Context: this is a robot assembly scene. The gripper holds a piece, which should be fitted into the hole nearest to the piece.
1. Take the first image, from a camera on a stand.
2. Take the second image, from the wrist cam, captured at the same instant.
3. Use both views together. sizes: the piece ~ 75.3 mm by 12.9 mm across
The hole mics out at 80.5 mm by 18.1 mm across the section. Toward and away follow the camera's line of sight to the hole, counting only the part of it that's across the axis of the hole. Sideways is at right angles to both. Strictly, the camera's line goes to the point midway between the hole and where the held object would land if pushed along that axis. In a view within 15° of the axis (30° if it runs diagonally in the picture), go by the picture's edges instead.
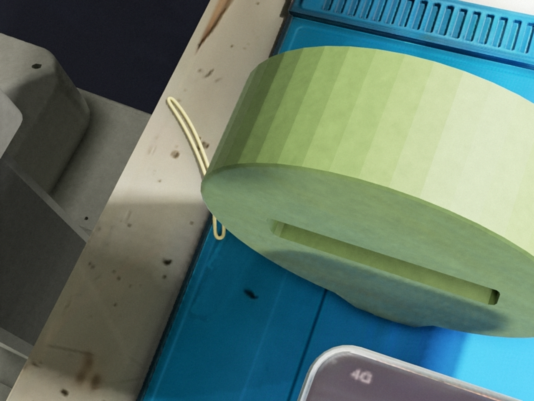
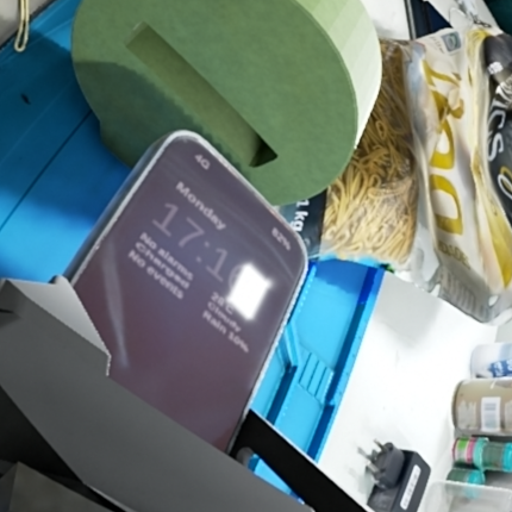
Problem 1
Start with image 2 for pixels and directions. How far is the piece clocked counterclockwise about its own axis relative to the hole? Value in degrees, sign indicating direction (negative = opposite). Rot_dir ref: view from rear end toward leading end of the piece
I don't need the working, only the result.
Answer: 0
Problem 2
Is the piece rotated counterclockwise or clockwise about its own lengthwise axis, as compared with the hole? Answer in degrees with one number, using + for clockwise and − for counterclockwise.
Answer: 0
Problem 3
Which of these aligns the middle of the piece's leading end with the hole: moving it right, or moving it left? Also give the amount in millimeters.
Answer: left, 33.9 mm
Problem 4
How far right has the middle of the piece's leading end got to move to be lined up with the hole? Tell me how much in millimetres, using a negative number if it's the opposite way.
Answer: -33.9
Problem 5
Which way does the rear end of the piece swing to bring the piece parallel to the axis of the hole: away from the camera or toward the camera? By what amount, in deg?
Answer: away, 1°
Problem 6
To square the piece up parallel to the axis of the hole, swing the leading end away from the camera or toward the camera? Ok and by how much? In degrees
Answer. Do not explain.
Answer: toward, 1°
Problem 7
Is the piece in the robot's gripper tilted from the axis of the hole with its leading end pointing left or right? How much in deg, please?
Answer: left, 1°
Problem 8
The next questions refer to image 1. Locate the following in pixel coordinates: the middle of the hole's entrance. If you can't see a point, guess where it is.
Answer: (379, 261)
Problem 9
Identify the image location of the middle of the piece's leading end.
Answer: (441, 376)
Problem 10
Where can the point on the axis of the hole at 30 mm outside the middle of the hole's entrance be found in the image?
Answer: (349, 344)
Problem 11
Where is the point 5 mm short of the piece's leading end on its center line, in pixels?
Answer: (436, 392)
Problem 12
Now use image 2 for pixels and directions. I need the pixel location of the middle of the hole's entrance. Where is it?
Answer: (201, 97)
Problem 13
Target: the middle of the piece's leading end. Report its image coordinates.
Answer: (244, 190)
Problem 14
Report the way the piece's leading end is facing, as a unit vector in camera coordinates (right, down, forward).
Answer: [0.42, -0.84, 0.35]
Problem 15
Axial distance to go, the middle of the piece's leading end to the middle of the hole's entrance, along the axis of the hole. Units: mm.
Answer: 32.7 mm
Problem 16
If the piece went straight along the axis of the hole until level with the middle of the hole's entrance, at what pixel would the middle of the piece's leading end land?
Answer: (275, 137)
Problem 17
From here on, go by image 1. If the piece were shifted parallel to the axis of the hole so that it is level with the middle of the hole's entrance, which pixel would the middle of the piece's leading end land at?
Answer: (472, 277)
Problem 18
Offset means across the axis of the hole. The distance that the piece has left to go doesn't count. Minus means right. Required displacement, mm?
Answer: 29.6 mm
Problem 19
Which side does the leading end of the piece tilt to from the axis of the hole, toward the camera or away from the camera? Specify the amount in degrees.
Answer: away, 1°
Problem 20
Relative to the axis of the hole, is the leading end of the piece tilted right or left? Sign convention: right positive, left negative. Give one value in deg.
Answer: -1
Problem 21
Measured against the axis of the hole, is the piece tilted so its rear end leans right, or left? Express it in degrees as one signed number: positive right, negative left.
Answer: 1
